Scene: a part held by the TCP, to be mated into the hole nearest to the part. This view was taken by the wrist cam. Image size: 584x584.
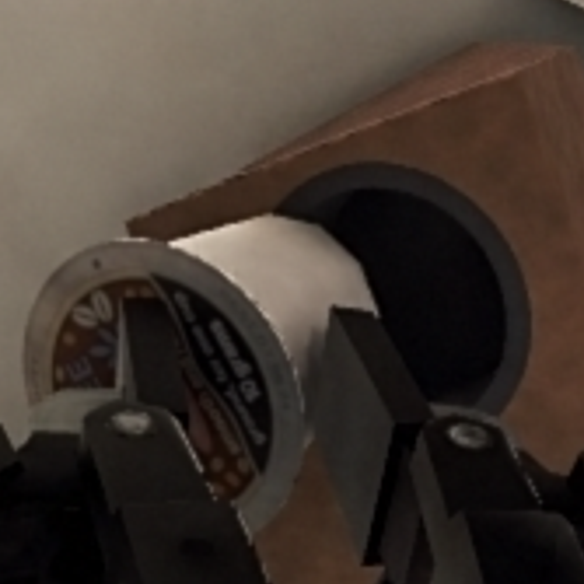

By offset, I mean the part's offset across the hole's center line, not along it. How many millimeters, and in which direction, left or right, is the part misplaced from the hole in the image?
17.8 mm, left
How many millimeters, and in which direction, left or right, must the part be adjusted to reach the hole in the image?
17.8 mm, right
